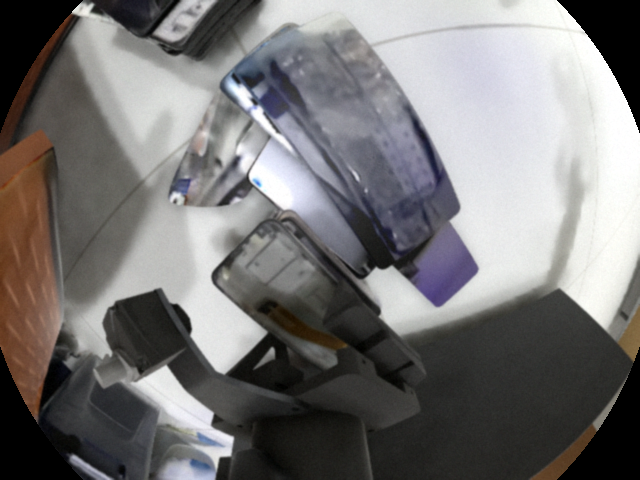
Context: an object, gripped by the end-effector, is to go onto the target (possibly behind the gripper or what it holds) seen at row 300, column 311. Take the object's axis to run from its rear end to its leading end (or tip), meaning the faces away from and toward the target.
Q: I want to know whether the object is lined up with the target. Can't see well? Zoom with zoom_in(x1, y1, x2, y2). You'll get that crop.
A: zoom_in(210, 140, 460, 390)
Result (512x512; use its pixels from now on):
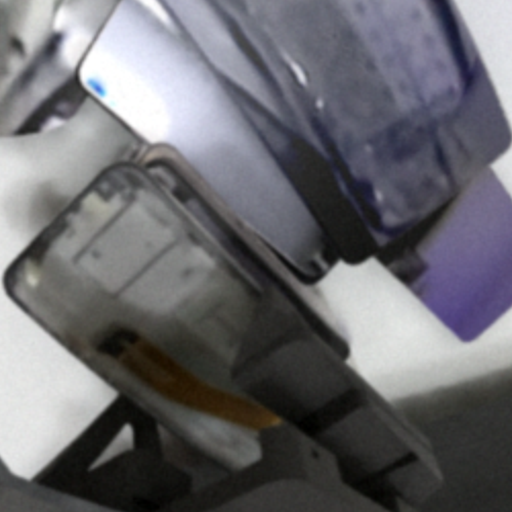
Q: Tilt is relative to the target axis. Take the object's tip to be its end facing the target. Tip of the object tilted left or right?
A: Right
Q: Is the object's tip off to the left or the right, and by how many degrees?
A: The right, 4°
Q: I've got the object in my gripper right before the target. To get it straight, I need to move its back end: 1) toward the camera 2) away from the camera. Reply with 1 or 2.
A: 2
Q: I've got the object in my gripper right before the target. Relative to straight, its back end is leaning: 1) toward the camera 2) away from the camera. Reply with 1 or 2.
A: 1
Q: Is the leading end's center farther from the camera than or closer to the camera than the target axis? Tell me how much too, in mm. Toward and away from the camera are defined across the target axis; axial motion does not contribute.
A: 4 mm farther
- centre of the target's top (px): (208, 328)
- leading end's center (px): (208, 360)
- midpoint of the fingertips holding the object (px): (202, 351)
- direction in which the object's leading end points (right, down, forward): [0.02, -0.34, 0.94]
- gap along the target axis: 16 mm
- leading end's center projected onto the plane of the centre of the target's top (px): (207, 336)
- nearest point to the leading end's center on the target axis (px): (209, 352)
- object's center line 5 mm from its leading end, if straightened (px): (208, 368)
